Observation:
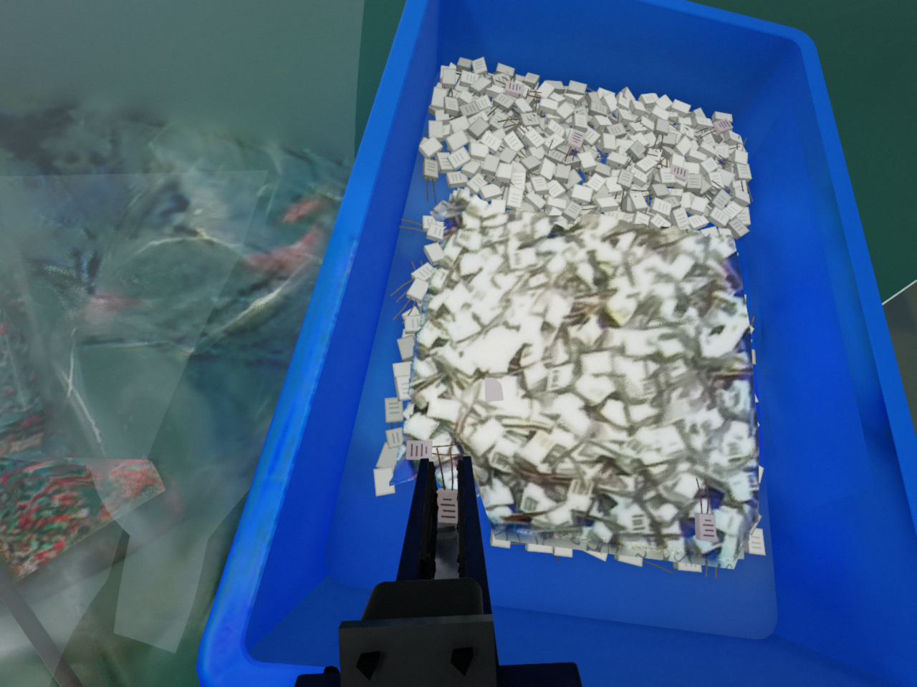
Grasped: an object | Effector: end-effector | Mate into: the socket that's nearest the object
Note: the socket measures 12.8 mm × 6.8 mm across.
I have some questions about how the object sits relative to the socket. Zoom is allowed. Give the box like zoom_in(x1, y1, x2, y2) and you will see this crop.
zoom_in(380, 420, 510, 550)
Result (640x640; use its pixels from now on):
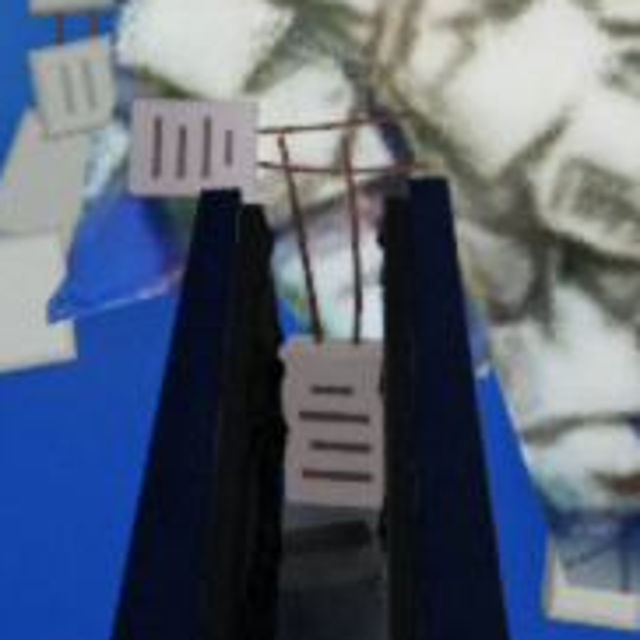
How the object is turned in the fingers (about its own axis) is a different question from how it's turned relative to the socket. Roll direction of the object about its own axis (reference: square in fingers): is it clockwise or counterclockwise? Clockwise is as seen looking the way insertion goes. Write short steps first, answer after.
Across its leading end, its midline runs from [291, 492] to [400, 499]
Square in the fingers, that would run from [289, 498] to [402, 493]
So it's rolled about 13° clockwise
Final answer: Clockwise
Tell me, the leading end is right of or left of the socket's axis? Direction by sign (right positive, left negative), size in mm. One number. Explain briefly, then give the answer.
Leading end at [345, 495], socket at [303, 540]
Gap along the axis ≈ 3.1 mm
Pushed straight in, it lands at [348, 530]
Its miss has a component of 45.6 px right
Scale that way ≈ 10.77 px/mm
Offset = 45.6 / 10.77 = 4.2 mm
Final answer: 4.2
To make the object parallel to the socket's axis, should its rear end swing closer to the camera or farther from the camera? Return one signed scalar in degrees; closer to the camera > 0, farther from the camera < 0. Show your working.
If it were straight, the object would be seen about 72° from end-on
It's seen about 62° from end-on
Its rear end leans 72 - 62 = 10° closer to the camera, so its leading end points farther from the camera
Final answer: -10
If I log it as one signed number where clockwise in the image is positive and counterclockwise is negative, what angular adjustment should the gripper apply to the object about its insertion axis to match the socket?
-23°
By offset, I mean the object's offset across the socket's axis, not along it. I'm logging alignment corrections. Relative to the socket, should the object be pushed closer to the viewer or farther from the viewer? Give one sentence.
It should be pushed closer to the viewer.
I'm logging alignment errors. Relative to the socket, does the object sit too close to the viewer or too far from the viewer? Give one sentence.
It sits too far from the viewer.
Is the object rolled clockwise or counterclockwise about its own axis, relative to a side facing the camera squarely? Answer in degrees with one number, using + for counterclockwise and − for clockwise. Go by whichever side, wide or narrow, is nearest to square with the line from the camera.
-17
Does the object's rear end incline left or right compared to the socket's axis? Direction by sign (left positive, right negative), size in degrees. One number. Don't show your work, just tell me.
0
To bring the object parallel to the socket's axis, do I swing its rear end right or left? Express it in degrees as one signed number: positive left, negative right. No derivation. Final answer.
0
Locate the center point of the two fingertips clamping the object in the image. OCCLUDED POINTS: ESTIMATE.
[333, 305]
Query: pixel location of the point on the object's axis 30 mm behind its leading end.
[326, 183]
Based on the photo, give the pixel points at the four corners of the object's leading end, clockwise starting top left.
[298, 479], [406, 487], [395, 512], [284, 504]
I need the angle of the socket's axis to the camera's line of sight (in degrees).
71°
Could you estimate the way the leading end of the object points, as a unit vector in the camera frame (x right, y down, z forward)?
[0.06, 1.00, 0.07]
